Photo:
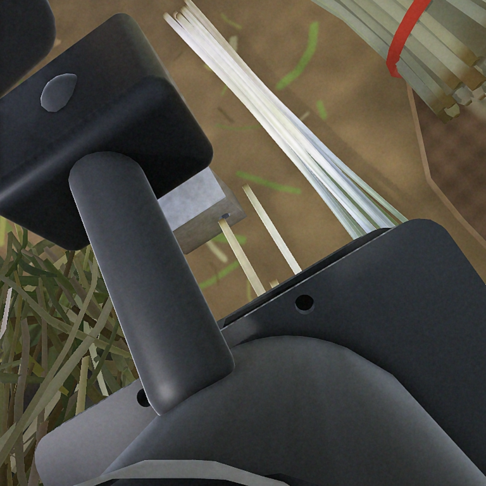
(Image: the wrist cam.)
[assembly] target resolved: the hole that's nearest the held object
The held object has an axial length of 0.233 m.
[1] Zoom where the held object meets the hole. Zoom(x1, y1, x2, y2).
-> zoom(180, 180, 280, 280)
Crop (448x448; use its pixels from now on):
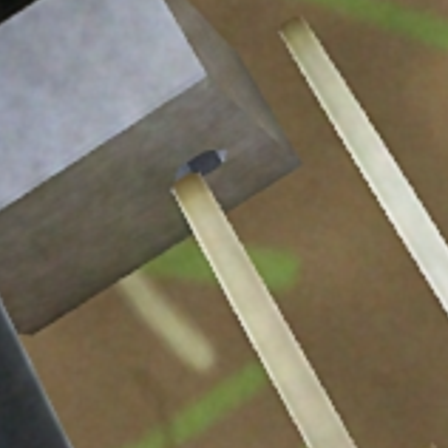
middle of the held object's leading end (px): (185, 180)
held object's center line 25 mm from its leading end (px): (283, 351)
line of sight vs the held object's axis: 71 degrees
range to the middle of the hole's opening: 18.6 cm
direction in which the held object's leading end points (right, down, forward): [-0.49, -0.84, 0.24]
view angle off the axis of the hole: 70 degrees
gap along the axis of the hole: 0.23 cm
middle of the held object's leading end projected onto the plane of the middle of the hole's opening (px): (176, 165)
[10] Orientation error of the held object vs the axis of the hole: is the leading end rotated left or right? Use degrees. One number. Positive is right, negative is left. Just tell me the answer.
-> -1
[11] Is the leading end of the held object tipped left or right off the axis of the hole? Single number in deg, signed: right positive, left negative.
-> -1
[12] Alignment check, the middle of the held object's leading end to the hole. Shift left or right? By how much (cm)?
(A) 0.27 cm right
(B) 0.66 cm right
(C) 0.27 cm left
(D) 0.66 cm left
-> A
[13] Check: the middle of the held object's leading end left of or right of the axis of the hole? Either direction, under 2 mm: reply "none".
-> left
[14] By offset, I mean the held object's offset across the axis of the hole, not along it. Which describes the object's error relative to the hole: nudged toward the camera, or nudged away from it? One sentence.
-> It's nudged toward the camera.
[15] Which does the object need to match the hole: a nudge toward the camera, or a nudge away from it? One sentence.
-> It needs a nudge away from the camera.
